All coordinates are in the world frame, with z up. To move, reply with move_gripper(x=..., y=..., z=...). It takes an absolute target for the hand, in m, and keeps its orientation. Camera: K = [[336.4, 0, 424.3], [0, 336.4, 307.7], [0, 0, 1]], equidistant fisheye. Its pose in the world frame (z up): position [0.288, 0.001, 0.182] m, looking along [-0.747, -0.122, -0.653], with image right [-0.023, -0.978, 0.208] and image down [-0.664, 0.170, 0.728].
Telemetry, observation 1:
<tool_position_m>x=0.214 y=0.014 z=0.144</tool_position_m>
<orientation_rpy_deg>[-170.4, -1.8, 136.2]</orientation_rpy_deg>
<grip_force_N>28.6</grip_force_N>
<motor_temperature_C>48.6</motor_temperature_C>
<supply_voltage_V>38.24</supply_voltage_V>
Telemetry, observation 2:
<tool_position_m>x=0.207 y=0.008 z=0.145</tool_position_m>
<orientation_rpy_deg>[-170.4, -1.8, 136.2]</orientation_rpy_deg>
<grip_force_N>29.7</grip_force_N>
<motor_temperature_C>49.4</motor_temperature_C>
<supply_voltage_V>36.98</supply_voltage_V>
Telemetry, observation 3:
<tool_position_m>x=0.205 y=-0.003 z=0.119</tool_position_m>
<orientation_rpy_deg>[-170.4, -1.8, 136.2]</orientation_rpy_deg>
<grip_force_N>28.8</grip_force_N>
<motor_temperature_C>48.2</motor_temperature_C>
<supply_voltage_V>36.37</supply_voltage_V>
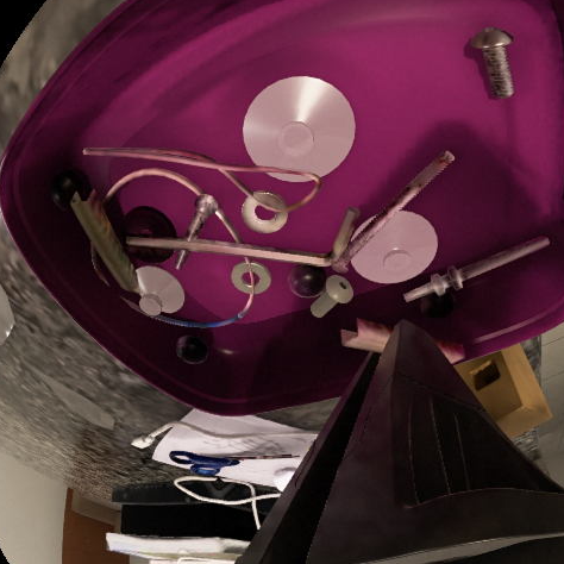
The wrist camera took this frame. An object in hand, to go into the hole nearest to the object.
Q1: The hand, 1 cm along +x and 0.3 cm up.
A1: move_gripper(x=0.215, y=-0.003, z=0.122)

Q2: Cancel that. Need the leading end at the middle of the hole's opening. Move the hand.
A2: move_gripper(x=0.188, y=-0.016, z=0.120)
